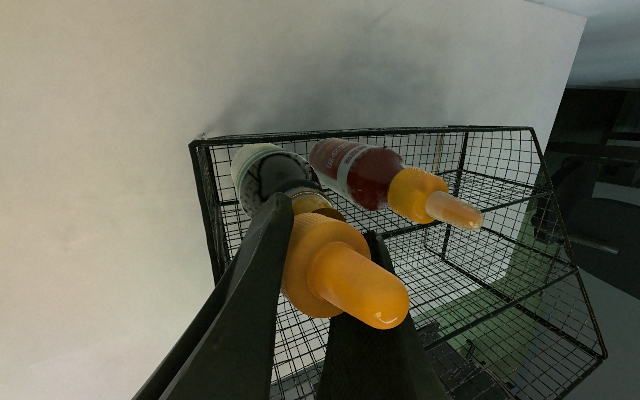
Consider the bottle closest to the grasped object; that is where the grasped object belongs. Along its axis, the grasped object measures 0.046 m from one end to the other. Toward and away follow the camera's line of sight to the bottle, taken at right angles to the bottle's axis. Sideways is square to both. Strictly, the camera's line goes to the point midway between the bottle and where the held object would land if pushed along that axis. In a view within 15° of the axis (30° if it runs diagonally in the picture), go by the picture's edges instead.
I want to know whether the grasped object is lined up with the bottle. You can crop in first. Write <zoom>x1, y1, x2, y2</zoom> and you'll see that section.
<zoom>210, 120, 490, 400</zoom>
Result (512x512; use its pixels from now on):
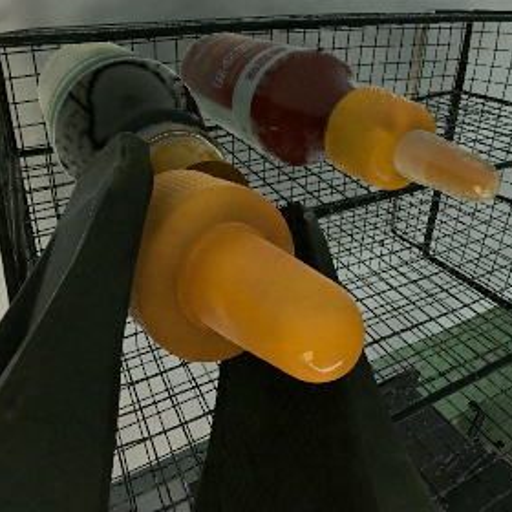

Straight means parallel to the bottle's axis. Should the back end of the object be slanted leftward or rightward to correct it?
It should be slanted leftward.

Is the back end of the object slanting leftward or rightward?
It slants rightward.

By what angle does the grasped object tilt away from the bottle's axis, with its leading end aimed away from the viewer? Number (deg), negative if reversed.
12.0

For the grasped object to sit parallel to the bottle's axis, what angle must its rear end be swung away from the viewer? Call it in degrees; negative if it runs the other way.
12.0
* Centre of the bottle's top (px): (203, 211)
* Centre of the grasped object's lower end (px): (178, 247)
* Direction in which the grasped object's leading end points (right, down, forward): [-0.43, -0.04, 0.90]
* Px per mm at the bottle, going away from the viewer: 3.4
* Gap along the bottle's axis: 10 mm
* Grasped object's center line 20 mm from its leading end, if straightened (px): (221, 309)
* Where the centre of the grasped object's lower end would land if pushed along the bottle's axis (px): (163, 225)
